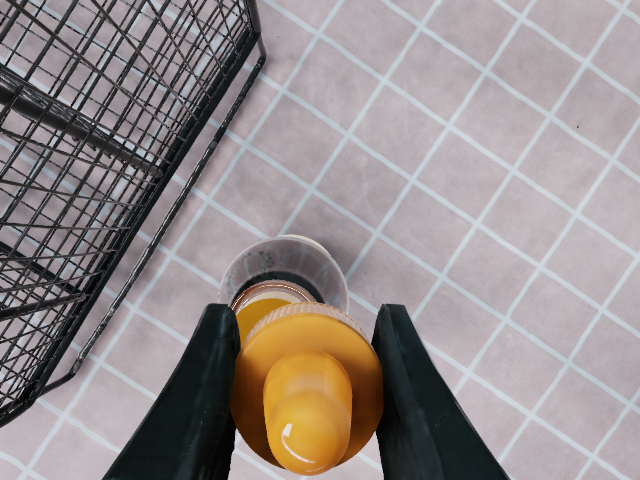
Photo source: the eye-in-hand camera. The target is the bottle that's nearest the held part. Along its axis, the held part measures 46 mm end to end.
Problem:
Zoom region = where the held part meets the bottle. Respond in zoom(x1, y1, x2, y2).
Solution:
zoom(200, 180, 500, 480)
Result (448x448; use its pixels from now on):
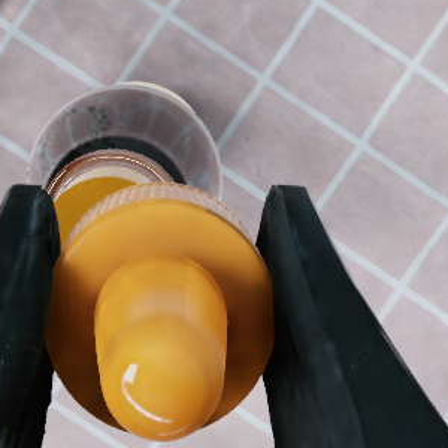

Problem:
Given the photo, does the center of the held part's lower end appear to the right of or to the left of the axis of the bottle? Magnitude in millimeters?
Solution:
right, 10.2 mm

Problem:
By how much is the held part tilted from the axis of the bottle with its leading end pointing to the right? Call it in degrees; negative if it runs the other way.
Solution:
0

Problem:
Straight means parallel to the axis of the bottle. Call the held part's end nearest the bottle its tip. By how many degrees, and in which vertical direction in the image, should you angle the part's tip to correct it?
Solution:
5° up

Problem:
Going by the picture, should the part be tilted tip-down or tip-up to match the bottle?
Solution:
tip-up

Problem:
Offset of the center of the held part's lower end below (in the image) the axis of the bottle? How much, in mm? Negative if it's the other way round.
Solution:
0.1
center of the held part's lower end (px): (159, 285)
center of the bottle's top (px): (106, 243)
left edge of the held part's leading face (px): (55, 286)
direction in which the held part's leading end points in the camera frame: [-0.03, 0.07, 1.00]
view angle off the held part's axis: 12°

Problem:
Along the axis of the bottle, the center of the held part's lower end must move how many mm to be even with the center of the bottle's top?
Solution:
Unclear when looking along the axis: roughly 16 to 31 mm. A side view would settle it.
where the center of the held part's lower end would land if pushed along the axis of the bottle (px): (160, 243)
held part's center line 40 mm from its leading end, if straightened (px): (158, 412)
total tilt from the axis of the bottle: 5°
